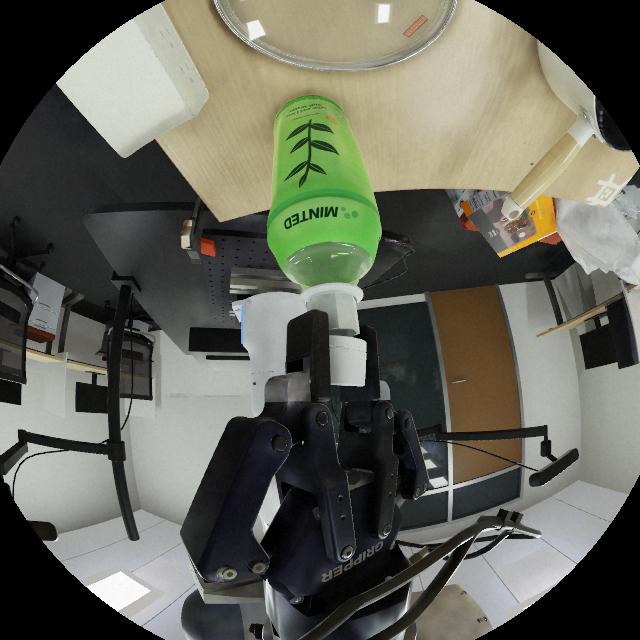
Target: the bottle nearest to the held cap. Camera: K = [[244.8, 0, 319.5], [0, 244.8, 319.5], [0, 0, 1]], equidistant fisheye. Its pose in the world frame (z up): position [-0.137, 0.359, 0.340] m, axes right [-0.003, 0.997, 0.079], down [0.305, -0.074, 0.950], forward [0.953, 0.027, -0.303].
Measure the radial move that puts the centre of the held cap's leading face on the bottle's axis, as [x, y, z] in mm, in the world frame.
[-0.1, 0.1, 0.0]
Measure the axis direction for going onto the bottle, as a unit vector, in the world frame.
[0.00, 0.00, -1.00]
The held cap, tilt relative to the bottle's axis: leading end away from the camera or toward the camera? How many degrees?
Toward, 2°
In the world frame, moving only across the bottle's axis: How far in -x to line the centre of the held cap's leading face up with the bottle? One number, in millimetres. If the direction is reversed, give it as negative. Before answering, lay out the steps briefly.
Move right ≈ 0.1 mm, along [-0.08, 1.00, 0.00]
Move away from the camera ≈ -0.1 mm, along [1.00, 0.08, 0.00]
x: 0.1 × -0.08 + -0.1 × 1.0 = -0.1 mm
=> 0.1
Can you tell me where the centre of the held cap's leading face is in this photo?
(334, 340)
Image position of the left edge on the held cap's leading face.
(303, 339)
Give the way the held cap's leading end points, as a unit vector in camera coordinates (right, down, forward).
[0.06, -0.97, 0.25]
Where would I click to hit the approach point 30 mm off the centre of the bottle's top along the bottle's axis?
(340, 398)
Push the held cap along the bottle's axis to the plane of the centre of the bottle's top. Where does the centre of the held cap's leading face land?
(334, 335)
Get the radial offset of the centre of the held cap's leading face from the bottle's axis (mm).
0.2 mm
